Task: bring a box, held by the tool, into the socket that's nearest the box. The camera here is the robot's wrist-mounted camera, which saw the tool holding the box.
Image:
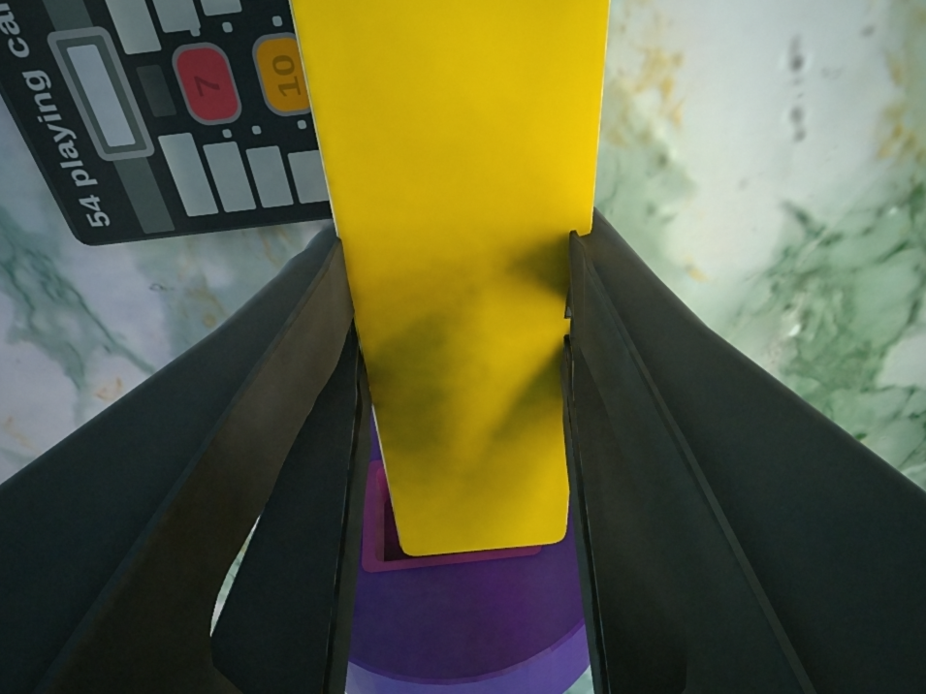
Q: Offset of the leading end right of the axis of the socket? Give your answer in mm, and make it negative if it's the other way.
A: 6.3

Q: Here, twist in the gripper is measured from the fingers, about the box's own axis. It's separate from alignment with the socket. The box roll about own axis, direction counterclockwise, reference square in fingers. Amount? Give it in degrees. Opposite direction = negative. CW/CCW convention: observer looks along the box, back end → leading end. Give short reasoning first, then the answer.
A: Across its leading end, its midline runs from (402, 507) to (554, 493)
Square in the fingers, that would run from (402, 500) to (555, 500)
So it's rolled about 6° counterclockwise
Answer: 6

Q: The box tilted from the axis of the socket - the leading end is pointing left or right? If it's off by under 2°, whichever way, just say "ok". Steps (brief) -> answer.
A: Leading end at (478, 500)
50 mm back along its center line: (465, 291)
If it were straight, that would be at (455, 287)
The difference has a component of 9.1 px right
At about 7.1 px/mm, that's 9.1 / 7.1 = 1.3 mm
Its back end leans asin(1.3 / 50) = 1° that way, so its leading end points left
Answer: ok

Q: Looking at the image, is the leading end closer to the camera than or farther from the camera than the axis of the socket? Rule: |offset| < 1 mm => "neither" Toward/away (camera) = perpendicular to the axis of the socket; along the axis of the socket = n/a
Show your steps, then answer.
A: Leading end at (478, 500), socket at (447, 504)
Gap along the axis ≈ 18.5 mm
Pushed straight in, it lands at (484, 554)
Its miss has a component of 55.1 px closer to the camera
Scale that way ≈ 4.08 px/mm
Offset = 55.1 / 4.08 = 13.5 mm
Answer: closer

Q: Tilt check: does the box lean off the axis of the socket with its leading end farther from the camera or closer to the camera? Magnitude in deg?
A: farther, 1°

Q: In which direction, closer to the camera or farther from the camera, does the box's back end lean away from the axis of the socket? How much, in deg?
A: closer, 1°

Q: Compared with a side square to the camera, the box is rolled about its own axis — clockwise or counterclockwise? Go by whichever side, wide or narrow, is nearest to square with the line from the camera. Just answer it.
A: counterclockwise

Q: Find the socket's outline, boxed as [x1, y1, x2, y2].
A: [374, 452, 528, 562]

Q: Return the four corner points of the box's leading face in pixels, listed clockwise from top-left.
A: (401, 460), (544, 447), (566, 545), (403, 560)

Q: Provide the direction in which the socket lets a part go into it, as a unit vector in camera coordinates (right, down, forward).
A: [0.10, 0.77, 0.63]

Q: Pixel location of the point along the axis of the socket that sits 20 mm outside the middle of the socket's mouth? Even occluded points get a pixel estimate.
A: (438, 444)

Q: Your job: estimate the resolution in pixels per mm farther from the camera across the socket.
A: 3.8

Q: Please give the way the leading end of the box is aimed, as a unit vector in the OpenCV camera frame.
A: [0.08, 0.76, 0.65]
